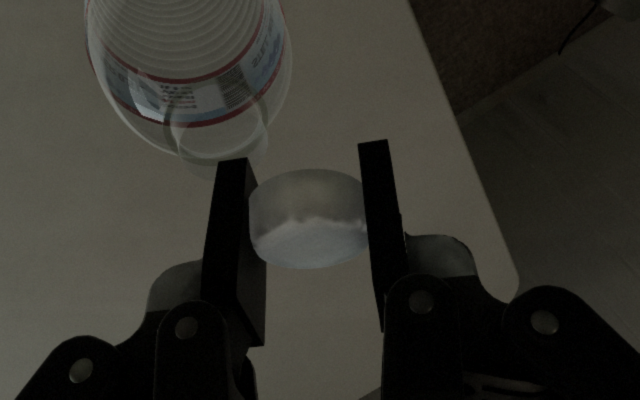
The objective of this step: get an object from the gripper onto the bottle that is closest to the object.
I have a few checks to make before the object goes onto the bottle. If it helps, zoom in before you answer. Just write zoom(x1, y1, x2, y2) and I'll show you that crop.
zoom(110, 30, 410, 330)
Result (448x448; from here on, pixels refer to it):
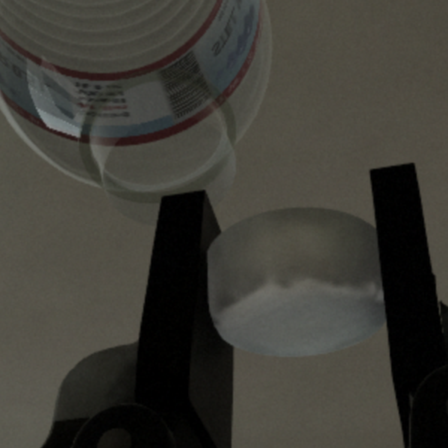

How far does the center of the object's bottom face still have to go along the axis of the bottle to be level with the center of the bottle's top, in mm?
21.2 mm

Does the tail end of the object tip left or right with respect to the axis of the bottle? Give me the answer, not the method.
Left

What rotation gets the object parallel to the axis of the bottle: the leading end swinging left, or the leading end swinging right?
Left

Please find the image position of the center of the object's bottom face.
(296, 256)

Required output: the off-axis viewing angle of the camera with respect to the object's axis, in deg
59

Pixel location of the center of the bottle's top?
(171, 174)

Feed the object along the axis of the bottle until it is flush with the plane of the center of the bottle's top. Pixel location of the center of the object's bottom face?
(260, 177)

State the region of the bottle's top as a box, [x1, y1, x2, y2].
[101, 116, 236, 226]

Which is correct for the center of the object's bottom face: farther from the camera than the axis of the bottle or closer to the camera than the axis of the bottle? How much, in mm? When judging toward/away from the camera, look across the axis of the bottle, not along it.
7.6 mm farther

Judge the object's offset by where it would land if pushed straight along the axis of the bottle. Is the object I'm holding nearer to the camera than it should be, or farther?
It's farther than it should be.

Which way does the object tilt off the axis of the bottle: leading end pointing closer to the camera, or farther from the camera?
Closer

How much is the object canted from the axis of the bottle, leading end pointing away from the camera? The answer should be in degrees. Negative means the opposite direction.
-13

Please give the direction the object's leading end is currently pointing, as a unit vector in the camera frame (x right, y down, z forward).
[-0.07, -0.86, 0.51]
